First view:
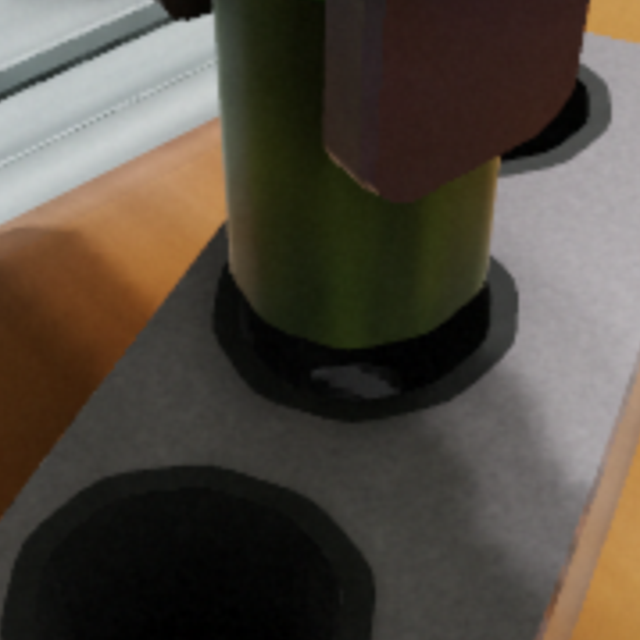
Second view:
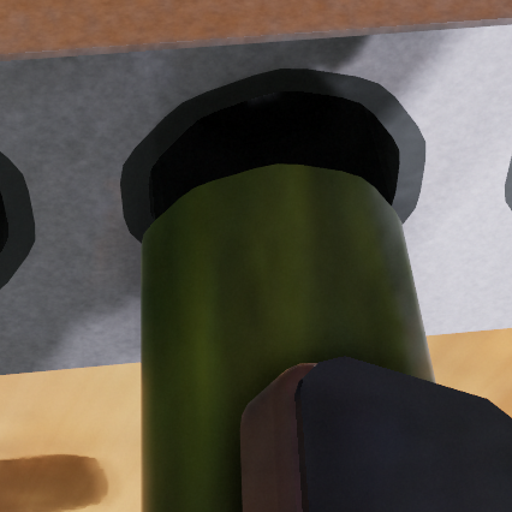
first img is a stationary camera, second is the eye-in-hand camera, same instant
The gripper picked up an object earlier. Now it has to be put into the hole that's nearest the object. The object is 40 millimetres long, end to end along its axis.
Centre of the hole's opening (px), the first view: [364, 304]
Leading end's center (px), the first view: [358, 249]
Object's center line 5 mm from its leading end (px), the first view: [358, 214]
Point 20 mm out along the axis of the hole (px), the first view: [364, 160]
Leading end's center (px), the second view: [274, 254]
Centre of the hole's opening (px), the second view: [277, 187]
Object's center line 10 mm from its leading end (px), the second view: [283, 335]
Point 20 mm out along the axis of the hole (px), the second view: [305, 336]
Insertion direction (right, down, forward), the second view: [-0.11, -0.68, 0.73]
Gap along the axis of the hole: 9.4 mm
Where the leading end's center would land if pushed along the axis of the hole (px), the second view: [262, 188]
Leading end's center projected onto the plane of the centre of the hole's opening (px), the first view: [358, 314]
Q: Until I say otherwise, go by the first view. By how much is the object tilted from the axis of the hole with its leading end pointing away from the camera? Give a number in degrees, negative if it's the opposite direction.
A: 3
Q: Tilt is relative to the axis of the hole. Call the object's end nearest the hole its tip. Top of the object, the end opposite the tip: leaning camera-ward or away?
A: Camera-ward
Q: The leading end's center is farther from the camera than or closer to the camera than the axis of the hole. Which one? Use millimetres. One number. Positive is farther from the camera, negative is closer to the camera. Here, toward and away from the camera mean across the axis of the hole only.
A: -1.5
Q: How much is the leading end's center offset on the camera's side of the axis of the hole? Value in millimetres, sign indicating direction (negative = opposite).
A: 1.5
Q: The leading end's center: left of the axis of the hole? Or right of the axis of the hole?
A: Left
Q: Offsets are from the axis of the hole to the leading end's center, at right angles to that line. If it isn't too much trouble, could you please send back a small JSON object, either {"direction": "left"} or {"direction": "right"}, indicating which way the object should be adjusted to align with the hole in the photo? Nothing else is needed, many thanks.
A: {"direction": "right"}
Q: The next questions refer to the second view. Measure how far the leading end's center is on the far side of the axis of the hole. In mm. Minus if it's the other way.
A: -0.2
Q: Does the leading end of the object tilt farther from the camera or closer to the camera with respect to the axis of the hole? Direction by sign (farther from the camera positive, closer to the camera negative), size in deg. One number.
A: -1
